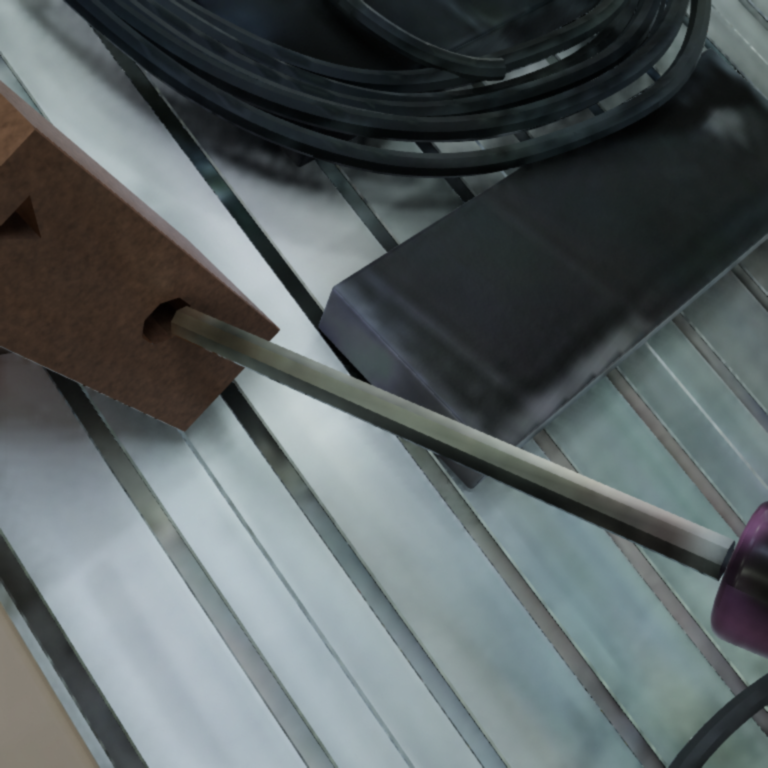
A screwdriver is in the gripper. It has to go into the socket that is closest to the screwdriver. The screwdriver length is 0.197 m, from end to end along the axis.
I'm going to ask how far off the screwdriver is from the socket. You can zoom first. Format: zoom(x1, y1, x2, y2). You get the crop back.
zoom(50, 220, 310, 480)
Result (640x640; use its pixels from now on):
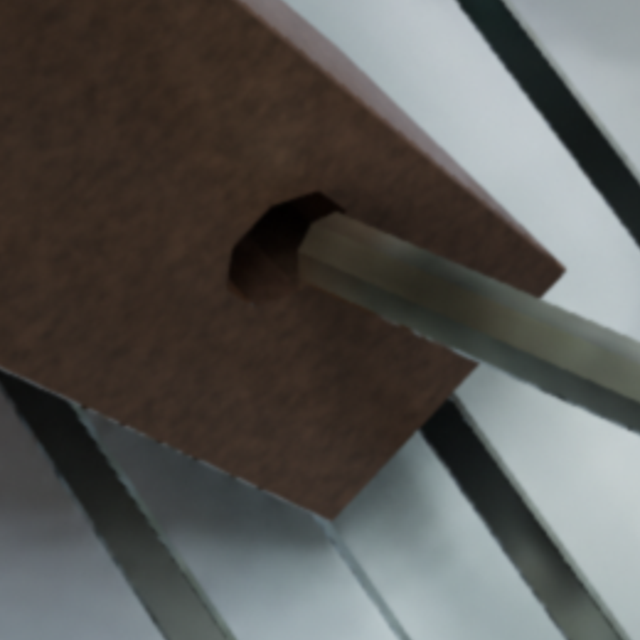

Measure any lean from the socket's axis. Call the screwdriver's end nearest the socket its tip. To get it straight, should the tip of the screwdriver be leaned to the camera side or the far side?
Lean it 8.9° to the camera side.

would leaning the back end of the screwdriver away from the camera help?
yes

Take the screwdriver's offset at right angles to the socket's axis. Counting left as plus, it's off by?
-2.0 mm

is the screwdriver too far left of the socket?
no

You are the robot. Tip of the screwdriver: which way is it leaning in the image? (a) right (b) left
b

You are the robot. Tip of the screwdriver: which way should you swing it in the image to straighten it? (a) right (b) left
a

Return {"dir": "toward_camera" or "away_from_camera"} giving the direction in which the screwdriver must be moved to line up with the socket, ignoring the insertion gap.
{"dir": "away_from_camera"}
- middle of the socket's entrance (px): (286, 249)
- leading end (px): (326, 250)
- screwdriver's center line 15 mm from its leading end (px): (479, 317)
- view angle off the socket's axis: 55.2°
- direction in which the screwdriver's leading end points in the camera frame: [-0.81, -0.34, 0.48]
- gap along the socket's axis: 3.5 mm
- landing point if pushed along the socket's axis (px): (298, 221)
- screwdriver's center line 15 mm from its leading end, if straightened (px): (451, 379)
